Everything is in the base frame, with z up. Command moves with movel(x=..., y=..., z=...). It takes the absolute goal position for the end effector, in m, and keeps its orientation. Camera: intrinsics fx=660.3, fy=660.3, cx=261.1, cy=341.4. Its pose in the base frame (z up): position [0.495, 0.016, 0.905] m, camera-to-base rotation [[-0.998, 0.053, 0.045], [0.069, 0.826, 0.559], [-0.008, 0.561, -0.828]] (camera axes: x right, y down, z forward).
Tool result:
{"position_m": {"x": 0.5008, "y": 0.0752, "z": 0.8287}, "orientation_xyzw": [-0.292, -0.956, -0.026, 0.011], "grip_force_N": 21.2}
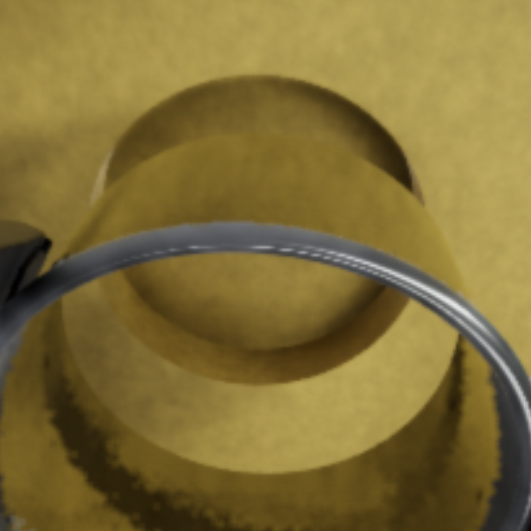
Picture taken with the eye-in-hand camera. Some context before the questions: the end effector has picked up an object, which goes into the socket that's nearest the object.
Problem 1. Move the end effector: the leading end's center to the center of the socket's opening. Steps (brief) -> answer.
Now at {"x": 0.5008, "y": 0.0752, "z": 0.8287}
Move by {"x": 0.0006, "y": -0.0010, "z": -0.0276}
x: 0.5008 + 0.0006 = 0.5014
y: 0.0752 - 0.0010 = 0.0742
z: 0.8287 - 0.0276 = 0.8011
Answer: movel(x=0.5014, y=0.0742, z=0.8011)
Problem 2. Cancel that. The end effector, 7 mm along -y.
movel(x=0.5008, y=0.0682, z=0.8287)
